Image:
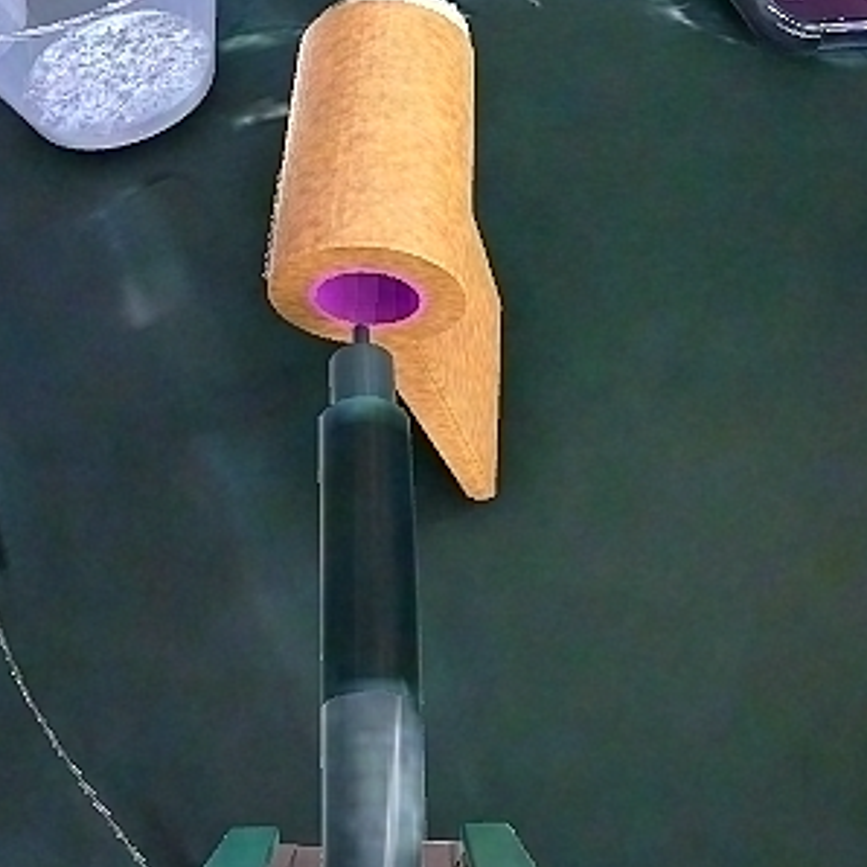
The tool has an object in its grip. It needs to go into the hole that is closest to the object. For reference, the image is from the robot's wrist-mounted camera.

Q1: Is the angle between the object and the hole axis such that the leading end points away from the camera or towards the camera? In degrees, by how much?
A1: Away, 12°
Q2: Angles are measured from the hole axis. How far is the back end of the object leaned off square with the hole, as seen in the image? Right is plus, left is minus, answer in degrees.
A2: 5°
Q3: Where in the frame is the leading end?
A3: [360, 325]
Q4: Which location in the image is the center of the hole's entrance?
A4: [367, 299]
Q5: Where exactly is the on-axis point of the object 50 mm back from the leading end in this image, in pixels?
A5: [372, 758]
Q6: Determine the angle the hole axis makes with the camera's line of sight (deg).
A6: 58°
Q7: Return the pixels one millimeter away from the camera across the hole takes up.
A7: 4.5
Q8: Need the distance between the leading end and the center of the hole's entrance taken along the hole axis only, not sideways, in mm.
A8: 3.6 mm
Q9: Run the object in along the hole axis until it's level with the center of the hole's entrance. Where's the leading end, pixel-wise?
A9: [362, 298]
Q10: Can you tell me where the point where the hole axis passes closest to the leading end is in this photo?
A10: [365, 326]
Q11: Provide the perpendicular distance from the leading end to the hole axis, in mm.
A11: 0.5 mm
